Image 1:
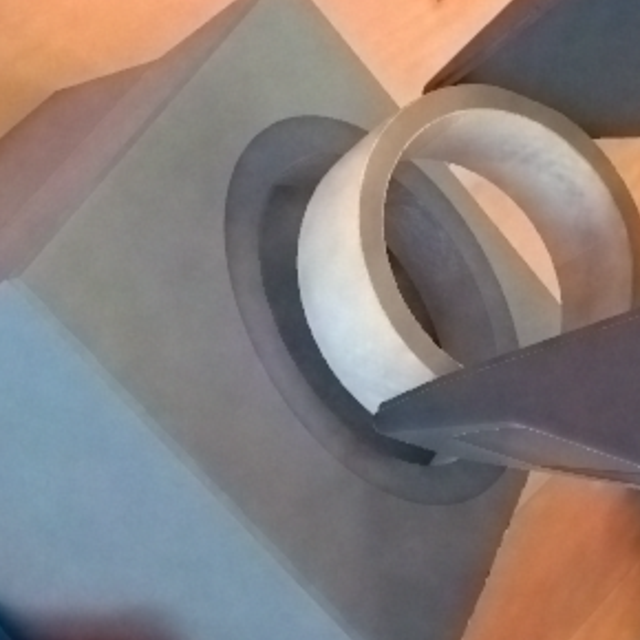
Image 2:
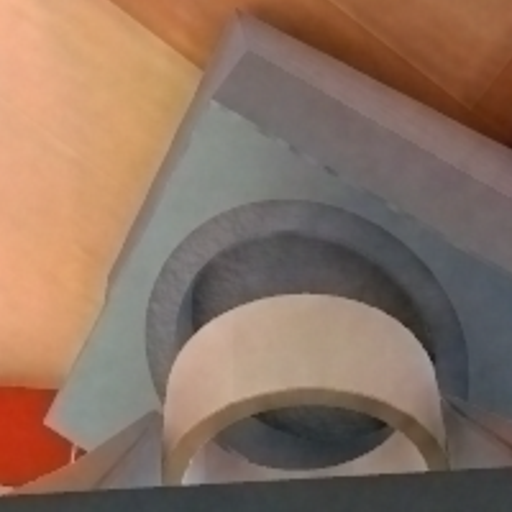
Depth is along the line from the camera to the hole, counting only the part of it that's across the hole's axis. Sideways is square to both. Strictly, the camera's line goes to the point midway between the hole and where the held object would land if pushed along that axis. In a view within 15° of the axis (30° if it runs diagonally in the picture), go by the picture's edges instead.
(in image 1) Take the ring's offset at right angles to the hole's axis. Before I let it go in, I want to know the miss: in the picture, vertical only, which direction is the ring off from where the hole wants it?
Down
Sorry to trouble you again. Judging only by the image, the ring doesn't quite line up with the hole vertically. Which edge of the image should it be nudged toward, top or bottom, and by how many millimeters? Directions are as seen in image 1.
Top, 2 mm
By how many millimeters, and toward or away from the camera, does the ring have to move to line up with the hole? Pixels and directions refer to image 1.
1 mm away from the camera.
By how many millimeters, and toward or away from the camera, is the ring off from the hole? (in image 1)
1 mm toward the camera.
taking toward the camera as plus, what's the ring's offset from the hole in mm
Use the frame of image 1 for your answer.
+1 mm
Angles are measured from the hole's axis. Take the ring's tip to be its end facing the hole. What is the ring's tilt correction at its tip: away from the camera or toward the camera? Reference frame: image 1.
The tip needs 20° toward the camera.
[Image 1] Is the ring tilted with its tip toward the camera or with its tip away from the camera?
It's tilted 20° with its tip away from the camera.
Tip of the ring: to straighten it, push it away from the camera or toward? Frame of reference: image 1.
Toward
